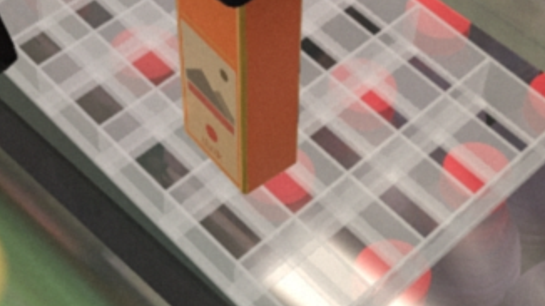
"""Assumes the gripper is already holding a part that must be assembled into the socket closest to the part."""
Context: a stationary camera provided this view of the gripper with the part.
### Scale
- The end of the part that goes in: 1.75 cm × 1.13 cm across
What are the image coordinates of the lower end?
(240, 147)
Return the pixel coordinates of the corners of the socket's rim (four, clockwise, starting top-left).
(169, 193), (222, 153), (290, 214), (238, 258)
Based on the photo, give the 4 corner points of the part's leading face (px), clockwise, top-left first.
(182, 131), (236, 100), (299, 163), (244, 198)
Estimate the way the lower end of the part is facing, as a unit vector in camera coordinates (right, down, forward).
[-0.03, 0.72, 0.70]
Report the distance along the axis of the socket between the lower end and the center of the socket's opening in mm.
20.1 mm
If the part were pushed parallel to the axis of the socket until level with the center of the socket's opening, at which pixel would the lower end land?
(237, 212)
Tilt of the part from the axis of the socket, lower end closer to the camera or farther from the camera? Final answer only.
Closer
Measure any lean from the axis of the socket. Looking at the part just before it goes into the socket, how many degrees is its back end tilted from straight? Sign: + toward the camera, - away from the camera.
-3°
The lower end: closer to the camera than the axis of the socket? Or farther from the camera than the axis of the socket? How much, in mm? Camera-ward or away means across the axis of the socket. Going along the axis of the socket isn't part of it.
1.6 mm closer
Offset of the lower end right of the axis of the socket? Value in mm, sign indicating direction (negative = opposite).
1.4
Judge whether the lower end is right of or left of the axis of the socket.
Right
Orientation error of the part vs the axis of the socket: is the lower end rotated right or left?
Right
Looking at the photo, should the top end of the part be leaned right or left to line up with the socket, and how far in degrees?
Right, 2°
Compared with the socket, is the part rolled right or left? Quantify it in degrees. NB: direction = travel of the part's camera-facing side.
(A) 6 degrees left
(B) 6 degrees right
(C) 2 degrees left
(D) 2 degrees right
A
